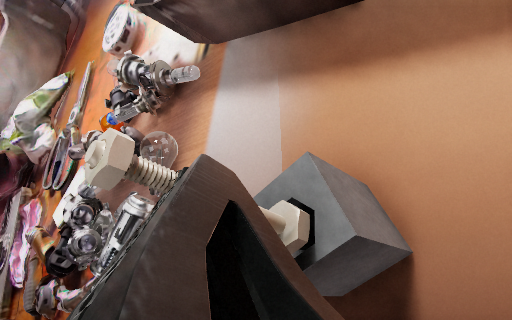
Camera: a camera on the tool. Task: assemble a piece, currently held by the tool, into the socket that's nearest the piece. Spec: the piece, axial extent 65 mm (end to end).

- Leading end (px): [291, 230]
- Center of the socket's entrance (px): [291, 227]
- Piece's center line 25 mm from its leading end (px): [235, 208]
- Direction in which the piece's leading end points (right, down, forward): [0.68, 0.37, 0.63]
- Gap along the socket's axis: 3.7 mm
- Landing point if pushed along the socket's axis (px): [297, 231]
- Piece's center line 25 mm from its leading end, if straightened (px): [237, 216]
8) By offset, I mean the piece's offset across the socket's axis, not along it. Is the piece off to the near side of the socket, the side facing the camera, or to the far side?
near
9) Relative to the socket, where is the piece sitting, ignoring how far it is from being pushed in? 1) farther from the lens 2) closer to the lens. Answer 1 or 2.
2
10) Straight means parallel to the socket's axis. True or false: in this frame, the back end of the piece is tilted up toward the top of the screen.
True
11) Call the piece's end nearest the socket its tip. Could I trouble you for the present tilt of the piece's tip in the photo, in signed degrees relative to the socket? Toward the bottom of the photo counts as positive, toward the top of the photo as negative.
+4.8°
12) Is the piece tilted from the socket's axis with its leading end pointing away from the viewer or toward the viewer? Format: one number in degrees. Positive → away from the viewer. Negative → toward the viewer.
-4.3
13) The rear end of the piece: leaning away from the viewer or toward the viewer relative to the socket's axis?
Away
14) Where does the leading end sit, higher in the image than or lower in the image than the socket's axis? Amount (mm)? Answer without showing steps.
0.8 mm lower
